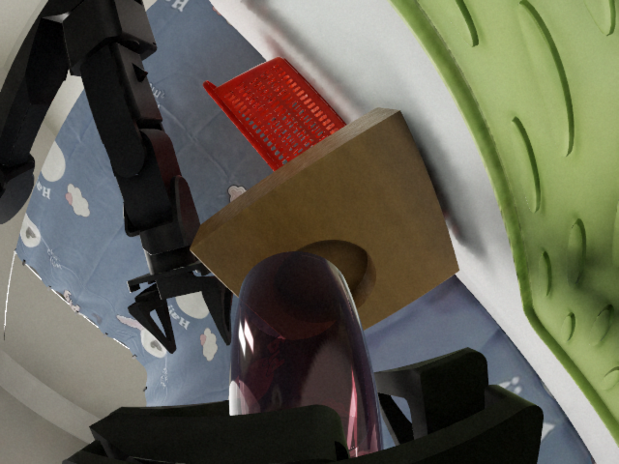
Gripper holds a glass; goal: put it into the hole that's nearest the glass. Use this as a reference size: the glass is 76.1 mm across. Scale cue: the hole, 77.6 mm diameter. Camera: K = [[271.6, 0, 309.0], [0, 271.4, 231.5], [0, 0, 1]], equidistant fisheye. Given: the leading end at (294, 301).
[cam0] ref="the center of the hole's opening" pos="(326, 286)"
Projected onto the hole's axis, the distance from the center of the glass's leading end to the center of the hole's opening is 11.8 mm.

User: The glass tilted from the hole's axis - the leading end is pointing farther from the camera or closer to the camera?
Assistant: Farther
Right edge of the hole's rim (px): (376, 273)
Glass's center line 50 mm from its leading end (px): (298, 351)
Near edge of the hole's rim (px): (318, 241)
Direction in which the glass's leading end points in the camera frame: [-0.09, -0.32, 0.94]
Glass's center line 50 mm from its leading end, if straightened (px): (304, 359)
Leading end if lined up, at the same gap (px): (329, 296)
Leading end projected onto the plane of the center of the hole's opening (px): (292, 290)
